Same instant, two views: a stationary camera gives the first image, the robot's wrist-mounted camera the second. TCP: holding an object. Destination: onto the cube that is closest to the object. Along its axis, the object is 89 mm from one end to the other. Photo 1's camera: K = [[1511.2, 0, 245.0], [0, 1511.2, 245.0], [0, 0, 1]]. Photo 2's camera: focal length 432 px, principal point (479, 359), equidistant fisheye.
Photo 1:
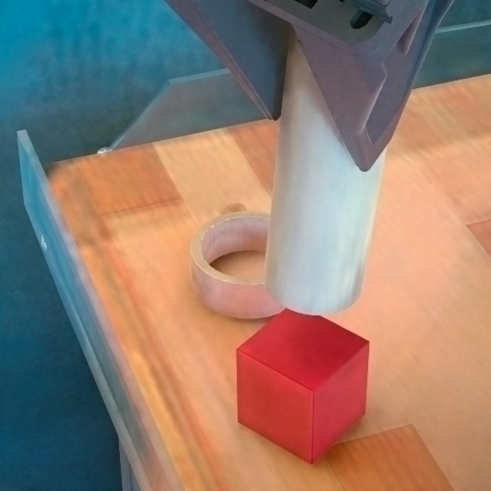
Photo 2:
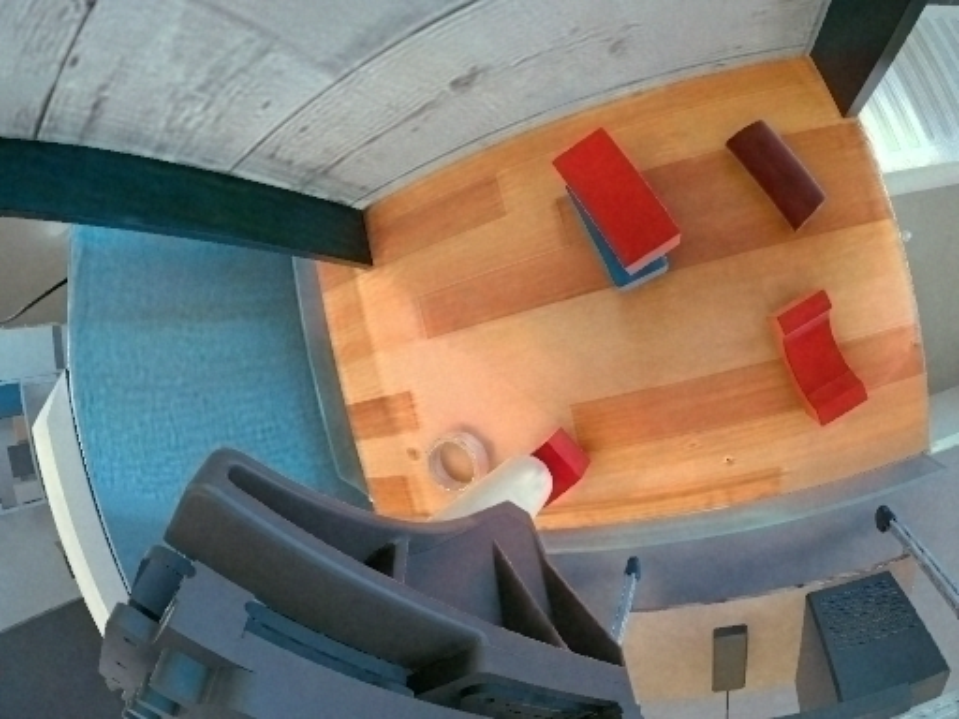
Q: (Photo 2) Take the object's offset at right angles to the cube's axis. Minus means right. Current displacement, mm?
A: 5.3 mm
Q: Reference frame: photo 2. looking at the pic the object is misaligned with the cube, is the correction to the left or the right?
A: to the right
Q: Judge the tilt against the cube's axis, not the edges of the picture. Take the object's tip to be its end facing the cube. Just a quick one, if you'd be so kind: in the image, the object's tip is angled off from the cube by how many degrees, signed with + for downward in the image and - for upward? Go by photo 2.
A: +4°
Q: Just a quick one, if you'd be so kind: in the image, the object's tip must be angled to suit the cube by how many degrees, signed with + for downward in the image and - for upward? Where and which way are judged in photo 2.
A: -4°
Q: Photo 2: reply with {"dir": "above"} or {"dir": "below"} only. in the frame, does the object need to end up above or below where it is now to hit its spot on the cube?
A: {"dir": "below"}
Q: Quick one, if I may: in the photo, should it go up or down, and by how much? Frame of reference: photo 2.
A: Down, 3.0 mm
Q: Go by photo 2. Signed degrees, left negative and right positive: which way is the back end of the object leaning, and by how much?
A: +3°
